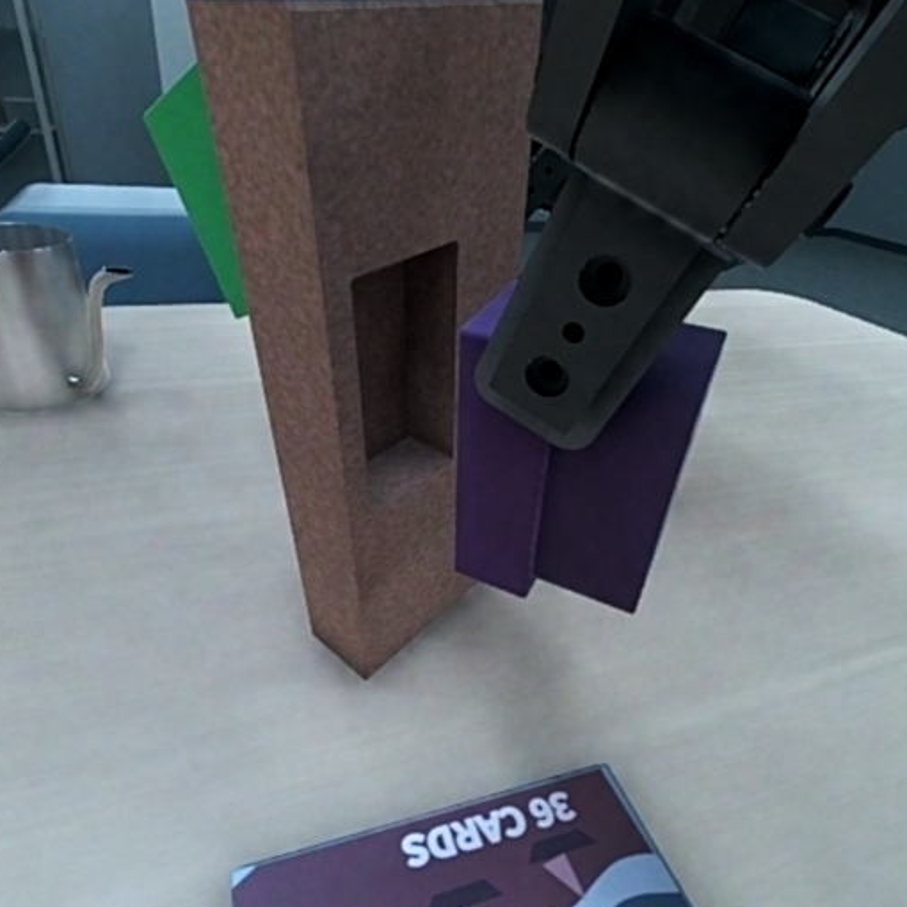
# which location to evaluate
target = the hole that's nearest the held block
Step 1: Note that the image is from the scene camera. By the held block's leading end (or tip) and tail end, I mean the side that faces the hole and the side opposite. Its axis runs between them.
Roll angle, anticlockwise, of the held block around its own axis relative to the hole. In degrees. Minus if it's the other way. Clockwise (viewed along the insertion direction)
1
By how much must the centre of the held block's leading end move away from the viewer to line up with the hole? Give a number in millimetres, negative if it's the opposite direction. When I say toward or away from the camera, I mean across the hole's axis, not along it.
2
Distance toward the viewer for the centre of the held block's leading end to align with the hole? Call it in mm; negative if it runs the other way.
-2
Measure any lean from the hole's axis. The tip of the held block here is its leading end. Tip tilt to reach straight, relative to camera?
11° away from the camera.
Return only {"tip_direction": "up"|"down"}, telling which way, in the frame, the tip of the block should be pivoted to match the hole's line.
{"tip_direction": "up"}
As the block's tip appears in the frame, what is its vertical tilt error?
Tip tilted down
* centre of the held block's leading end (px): [488, 430]
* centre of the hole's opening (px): [411, 387]
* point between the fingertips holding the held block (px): [582, 336]
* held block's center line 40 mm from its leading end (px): [674, 485]
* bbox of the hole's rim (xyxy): [349, 239, 458, 516]
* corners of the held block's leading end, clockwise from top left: [458, 329], [527, 267], [506, 494], [453, 573]
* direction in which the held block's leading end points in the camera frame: [-0.88, -0.30, 0.38]
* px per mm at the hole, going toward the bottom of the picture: 4.1
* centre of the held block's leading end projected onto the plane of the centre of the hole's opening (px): [405, 390]
